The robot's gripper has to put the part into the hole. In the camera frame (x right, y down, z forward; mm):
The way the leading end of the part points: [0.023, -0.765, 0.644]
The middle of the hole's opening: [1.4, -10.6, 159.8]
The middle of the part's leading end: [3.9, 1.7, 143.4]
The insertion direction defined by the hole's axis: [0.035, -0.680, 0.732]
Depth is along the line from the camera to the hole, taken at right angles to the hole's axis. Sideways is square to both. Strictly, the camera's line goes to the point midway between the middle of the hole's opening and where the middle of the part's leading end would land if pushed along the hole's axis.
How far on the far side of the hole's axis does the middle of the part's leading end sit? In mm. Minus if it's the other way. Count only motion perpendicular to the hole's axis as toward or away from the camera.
-2

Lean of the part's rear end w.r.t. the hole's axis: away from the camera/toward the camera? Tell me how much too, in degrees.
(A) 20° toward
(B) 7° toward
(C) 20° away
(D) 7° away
D

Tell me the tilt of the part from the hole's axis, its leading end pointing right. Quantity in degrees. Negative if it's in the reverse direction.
-1

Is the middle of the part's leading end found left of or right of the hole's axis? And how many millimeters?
3 mm right
